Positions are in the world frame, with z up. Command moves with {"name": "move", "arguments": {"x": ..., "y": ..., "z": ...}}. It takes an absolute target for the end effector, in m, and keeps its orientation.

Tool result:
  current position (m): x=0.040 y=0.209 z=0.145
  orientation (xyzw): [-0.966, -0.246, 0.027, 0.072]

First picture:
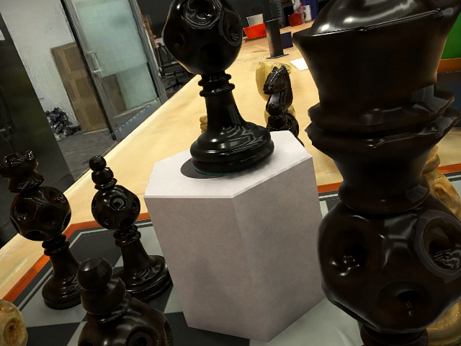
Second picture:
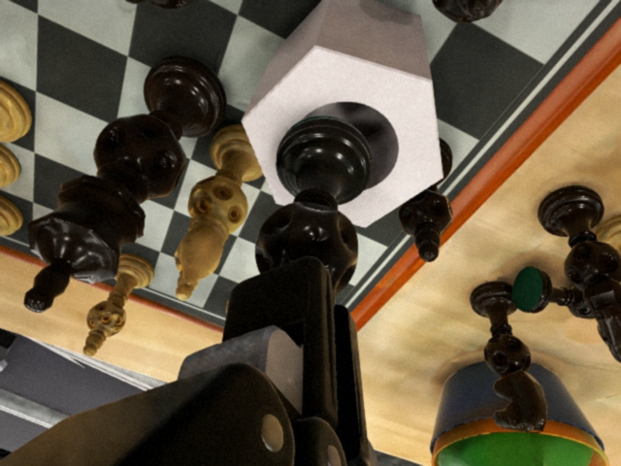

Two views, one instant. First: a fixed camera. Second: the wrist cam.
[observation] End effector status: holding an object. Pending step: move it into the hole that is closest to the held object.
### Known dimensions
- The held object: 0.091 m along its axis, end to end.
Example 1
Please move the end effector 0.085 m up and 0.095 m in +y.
{"name": "move", "arguments": {"x": 0.040, "y": 0.304, "z": 0.230}}
